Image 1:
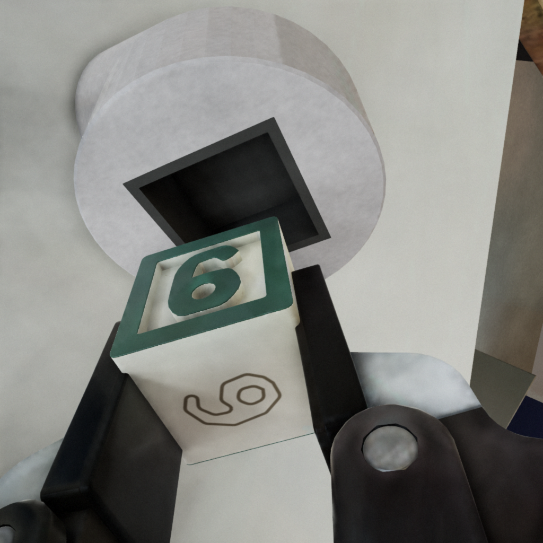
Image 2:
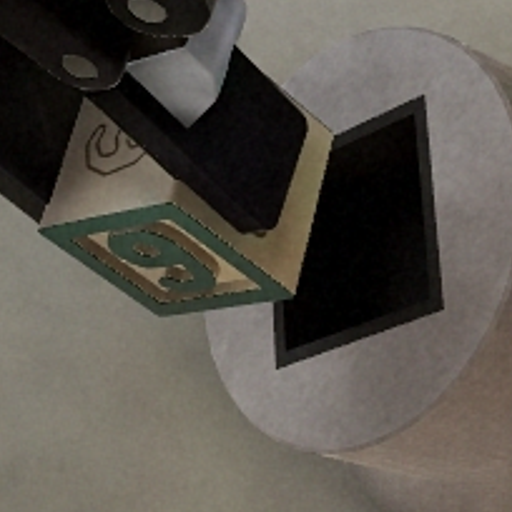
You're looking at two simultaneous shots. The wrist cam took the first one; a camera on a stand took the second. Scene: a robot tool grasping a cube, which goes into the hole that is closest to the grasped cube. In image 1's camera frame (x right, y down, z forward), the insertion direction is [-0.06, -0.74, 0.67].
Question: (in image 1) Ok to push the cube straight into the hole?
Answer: No. Swing the cube's rear end 15° to the far side, pivoting on its leading end. Turn it 8° counterclockwise, as seen from its rear end. Move the cube 4 mm to the near side. Then slide it straight in.
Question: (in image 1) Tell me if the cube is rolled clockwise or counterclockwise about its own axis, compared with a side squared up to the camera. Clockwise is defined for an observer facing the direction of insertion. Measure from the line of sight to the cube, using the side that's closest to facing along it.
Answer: Counterclockwise
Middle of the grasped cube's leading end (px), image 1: (232, 291)
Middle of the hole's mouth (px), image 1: (234, 212)
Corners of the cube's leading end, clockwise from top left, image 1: (141, 256), (276, 214), (311, 322), (195, 355)
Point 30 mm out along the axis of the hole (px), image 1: (235, 308)
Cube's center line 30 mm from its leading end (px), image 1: (233, 396)
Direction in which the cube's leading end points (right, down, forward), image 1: [-0.08, -0.55, 0.83]
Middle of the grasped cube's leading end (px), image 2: (247, 227)
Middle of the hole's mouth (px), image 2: (349, 233)
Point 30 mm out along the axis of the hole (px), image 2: (220, 189)
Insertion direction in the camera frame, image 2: [0.74, 0.28, 0.61]
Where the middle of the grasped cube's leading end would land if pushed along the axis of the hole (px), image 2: (339, 258)
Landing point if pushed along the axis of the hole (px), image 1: (232, 226)
